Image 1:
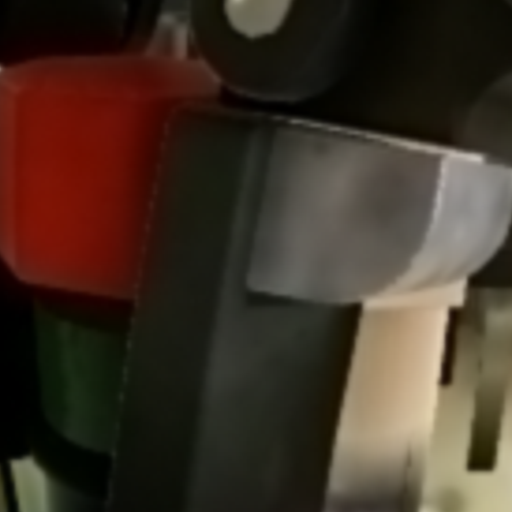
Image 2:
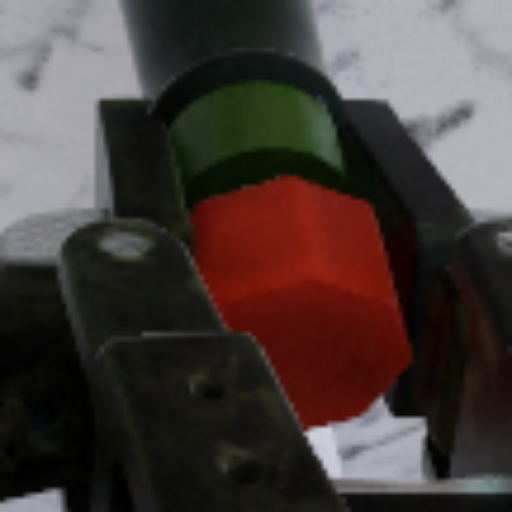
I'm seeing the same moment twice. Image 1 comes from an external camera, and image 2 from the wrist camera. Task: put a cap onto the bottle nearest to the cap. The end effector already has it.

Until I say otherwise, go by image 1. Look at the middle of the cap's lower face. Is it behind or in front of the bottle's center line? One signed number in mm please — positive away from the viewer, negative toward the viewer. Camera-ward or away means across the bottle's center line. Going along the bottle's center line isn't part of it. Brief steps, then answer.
Image 1: leading end at (132, 242), bottle at (145, 284)
Image 2: leading end at (272, 263), bottle at (263, 219)
Let g be the gap along the axis, d the offset away from image 1's camera, and s the offset to the right in image 1
s ≈ -1.1 mm
In image 1 it looks 3.6 mm out along the axis: 0.92 g + 0.4 d = 3.6
In image 2 it looks 4.8 mm out along the axis: 0.68 g - 0.66 d - 0.32 s = 4.8
Solving: g = 4.7 mm, d = -1.9 mm
Answer: -1.9
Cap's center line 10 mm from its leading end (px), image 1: (131, 127)
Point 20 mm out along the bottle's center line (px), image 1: (144, 60)
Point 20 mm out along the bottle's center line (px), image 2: (294, 355)
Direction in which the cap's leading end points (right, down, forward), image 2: [-0.01, -0.62, 0.78]
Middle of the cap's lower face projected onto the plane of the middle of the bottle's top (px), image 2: (265, 233)
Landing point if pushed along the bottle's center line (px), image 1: (133, 293)
